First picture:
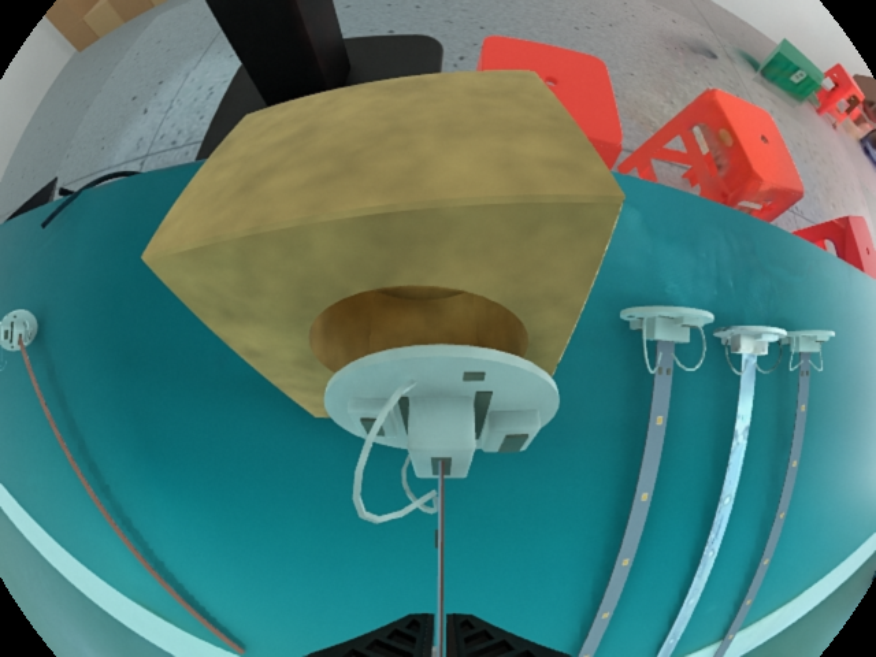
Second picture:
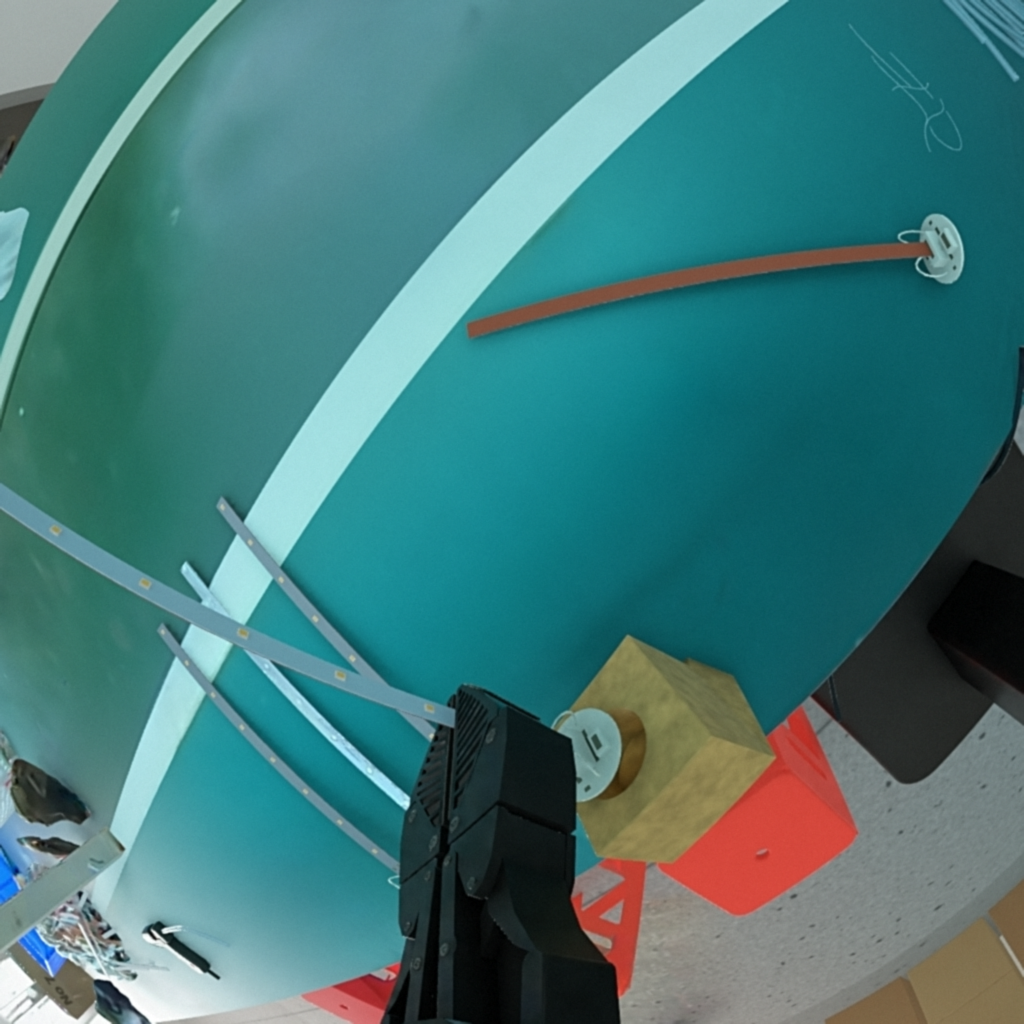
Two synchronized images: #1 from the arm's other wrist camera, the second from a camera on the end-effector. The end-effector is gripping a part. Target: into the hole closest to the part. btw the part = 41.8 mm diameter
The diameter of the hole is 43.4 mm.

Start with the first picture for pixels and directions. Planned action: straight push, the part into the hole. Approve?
Not yet. Swing the part's back end 5° away from the camera, pivoting on its leading end. Shift the part 4.4 mm left and 0.8 mm away from the camera. Then slide it straight in.
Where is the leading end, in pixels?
(441, 407)
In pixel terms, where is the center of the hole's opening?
(418, 354)
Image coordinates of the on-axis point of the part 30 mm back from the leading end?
(440, 576)
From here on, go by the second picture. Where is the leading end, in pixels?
(584, 755)
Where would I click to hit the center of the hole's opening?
(609, 753)
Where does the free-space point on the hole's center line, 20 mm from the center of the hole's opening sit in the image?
(576, 742)
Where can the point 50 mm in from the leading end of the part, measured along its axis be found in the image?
(492, 730)
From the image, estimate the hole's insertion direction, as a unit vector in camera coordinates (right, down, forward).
[0.81, 0.48, 0.35]
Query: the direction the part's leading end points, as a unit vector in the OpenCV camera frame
[0.77, 0.46, 0.43]
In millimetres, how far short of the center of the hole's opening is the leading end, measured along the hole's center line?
11.4 mm
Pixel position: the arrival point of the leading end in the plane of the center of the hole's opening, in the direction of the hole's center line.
(603, 760)
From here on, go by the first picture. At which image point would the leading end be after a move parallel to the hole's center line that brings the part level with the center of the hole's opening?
(440, 352)
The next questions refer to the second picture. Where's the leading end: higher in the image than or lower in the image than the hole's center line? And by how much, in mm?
Lower, 3.9 mm
